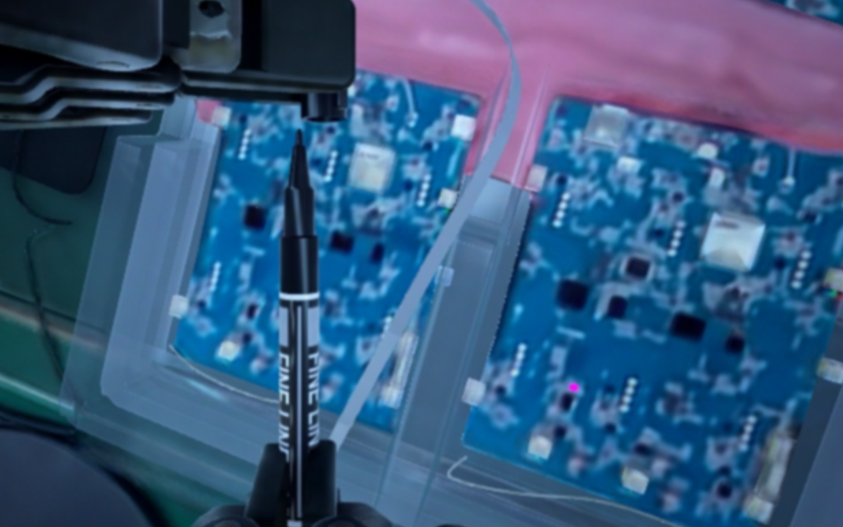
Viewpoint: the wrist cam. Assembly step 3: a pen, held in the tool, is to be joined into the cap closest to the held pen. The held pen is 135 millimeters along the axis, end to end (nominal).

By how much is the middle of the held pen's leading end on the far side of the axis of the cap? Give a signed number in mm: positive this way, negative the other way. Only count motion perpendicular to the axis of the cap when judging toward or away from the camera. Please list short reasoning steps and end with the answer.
Leading end at [299, 128], cap at [323, 119]
Gap along the axis ≈ 1.7 mm
Pushed straight in, it lands at [299, 121]
Its miss has a component of 3.0 px to the far side
Scale that way ≈ 0.64 px/mm
Offset = 3.0 / 0.64 = 4.7 mm
Answer: 4.7
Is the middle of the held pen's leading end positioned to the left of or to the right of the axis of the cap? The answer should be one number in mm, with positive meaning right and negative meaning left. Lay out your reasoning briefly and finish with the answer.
Leading end at [299, 128], cap at [323, 119]
Gap along the axis ≈ 1.7 mm
Pushed straight in, it lands at [299, 121]
Its miss has a component of 24.1 px left
Scale that way ≈ 4.15 px/mm
Offset = 24.1 / 4.15 = 5.8 mm
Answer: -5.8
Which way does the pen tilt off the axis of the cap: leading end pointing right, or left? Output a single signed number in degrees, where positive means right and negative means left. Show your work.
Leading end at [299, 128]
50 mm back along its center line: [298, 331]
If it were straight, that would be at [297, 332]
The difference has a component of 1.4 px right
At about 4.06 px/mm, that's 1.4 / 4.06 = 0.3 mm
Its rear end leans asin(0.3 / 50) = 0° that way
Answer: 0
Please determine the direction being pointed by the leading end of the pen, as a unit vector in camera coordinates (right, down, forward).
[0.00, -1.00, -0.04]
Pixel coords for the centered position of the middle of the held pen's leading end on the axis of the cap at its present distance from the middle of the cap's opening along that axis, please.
[323, 126]
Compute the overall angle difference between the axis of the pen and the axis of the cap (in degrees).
2°
